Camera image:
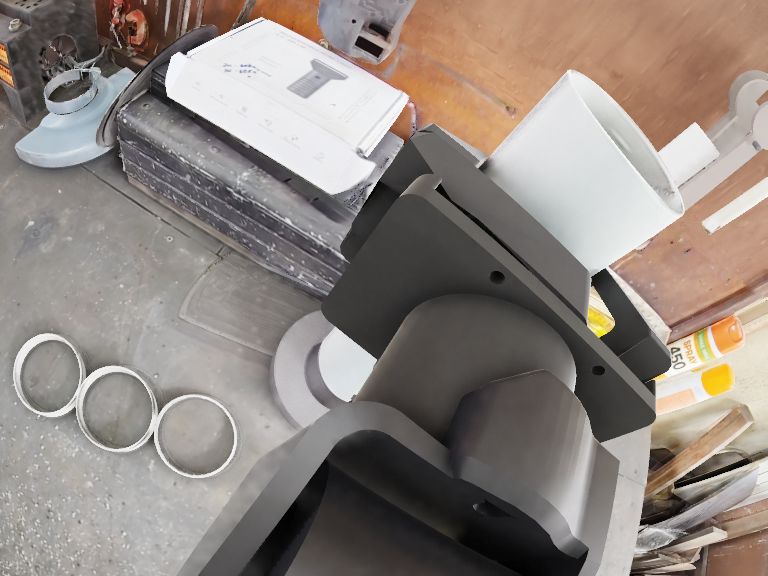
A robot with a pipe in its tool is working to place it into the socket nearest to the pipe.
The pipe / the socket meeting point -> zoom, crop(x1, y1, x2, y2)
crop(270, 280, 440, 450)
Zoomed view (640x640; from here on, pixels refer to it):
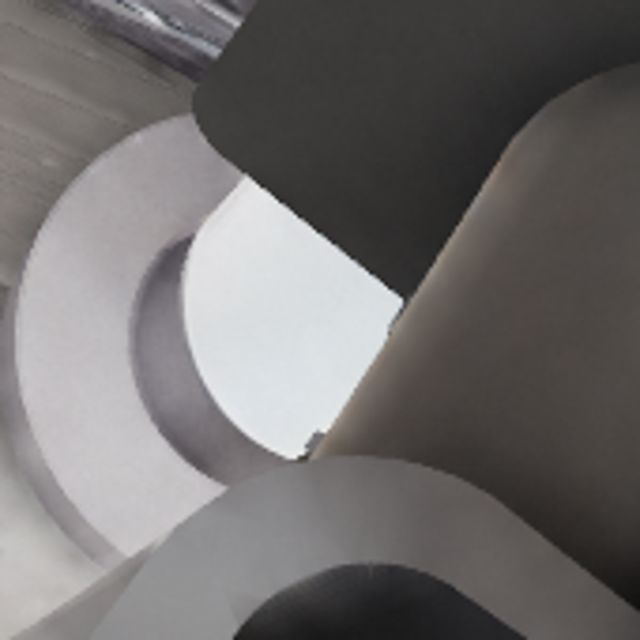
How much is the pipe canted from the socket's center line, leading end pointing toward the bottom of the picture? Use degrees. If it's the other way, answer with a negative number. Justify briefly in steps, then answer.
Leading end at (319, 319)
20 mm back along its center line: (349, 295)
If it were straight, that would be at (348, 298)
The difference has a component of 2.9 px toward the top of the picture
At about 4.02 px/mm, that's 2.9 / 4.02 = 0.7 mm
Its back end leans asin(0.7 / 20) = 2° that way, so its leading end points toward the bottom of the picture
Answer: 2
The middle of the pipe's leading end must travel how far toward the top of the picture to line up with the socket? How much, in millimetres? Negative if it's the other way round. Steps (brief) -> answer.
Leading end at (319, 319), socket at (274, 348)
Gap along the axis ≈ 6.5 mm
Pushed straight in, it lands at (310, 325)
Its miss has a component of 27.5 px toward the top of the picture
Scale that way ≈ 3.82 px/mm
Offset = 27.5 / 3.82 = 7.2 mm
Answer: -7.2
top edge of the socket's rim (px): (280, 206)
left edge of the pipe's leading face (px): (175, 298)
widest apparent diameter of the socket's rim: 301 px
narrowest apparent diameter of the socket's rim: 273 px
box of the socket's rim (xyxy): [128, 205, 411, 498]
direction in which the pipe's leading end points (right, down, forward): [-0.43, 0.45, 0.79]
